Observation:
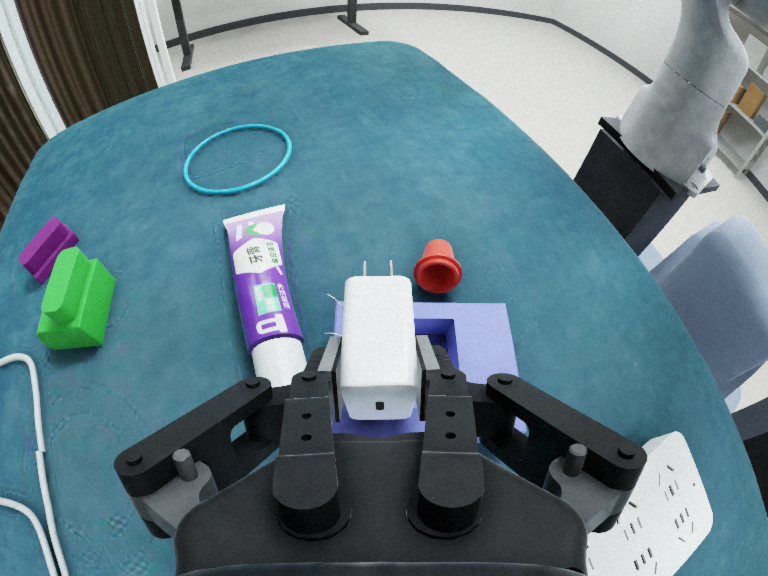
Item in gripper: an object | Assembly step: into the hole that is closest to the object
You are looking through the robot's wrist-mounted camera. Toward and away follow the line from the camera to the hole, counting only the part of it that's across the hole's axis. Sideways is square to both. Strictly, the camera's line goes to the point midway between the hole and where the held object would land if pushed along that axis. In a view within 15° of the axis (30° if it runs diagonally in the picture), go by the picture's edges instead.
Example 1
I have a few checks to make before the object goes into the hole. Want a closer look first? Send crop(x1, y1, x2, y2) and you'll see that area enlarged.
crop(210, 270, 510, 570)
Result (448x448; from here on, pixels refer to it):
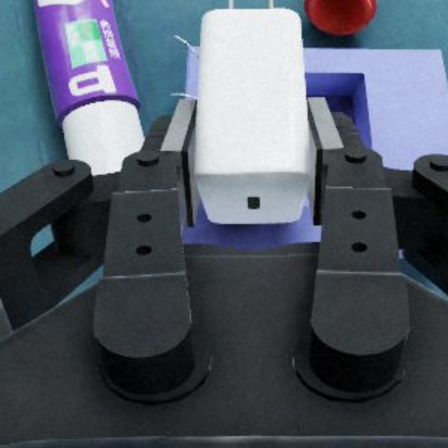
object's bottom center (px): [253, 154]
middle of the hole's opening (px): [330, 136]
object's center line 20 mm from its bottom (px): [252, 129]
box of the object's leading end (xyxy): [214, 90, 294, 224]
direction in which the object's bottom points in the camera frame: [0.00, 0.59, 0.81]
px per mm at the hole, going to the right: 2.7
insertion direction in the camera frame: [-0.06, 0.53, 0.85]
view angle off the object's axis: 22°
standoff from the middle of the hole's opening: 5 mm
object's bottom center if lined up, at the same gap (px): [332, 131]
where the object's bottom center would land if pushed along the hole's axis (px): [252, 158]
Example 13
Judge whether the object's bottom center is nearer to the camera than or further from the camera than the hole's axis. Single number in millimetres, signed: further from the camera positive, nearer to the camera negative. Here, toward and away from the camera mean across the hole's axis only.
-18
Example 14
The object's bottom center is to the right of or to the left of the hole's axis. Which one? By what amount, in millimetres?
23 mm left
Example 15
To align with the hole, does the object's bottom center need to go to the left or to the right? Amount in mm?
23 mm right
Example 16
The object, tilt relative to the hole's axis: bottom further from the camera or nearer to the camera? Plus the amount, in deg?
3° nearer
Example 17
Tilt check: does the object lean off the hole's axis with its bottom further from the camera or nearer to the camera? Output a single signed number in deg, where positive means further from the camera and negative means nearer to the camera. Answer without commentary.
-3
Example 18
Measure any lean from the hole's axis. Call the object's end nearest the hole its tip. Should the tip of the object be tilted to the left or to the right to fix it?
The tip should be tilted to the left.
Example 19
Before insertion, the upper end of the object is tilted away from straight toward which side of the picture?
Left
